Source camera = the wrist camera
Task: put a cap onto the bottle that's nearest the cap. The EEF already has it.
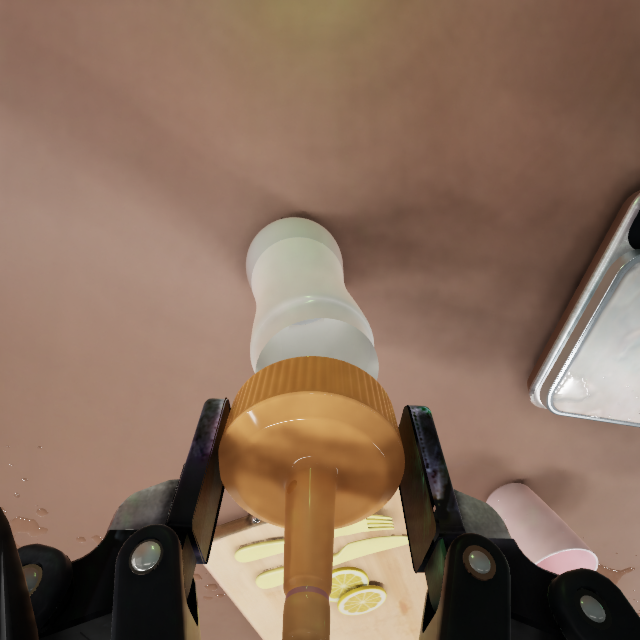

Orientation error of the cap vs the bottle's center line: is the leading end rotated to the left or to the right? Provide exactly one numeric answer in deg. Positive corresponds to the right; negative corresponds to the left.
7
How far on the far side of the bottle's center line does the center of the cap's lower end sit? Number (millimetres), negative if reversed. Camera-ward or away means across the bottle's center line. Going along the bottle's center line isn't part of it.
3.2
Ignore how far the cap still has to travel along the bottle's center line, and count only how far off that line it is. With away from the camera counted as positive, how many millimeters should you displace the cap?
-3.2 mm
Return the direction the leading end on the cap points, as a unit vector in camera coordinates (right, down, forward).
[0.00, -0.42, 0.91]
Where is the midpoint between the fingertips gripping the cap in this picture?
[312, 409]
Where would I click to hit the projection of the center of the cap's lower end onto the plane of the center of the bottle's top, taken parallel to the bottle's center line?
[302, 365]
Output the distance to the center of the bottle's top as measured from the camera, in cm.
15.5 cm
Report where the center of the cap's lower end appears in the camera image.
[312, 426]
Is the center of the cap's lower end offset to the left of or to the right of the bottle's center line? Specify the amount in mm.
Left, 5.2 mm
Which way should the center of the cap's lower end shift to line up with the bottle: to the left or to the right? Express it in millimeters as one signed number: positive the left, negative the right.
-5.2
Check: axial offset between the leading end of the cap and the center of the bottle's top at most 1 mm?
No
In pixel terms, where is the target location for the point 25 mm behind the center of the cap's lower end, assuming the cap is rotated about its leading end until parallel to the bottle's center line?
[322, 489]
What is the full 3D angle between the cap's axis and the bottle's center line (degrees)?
7°
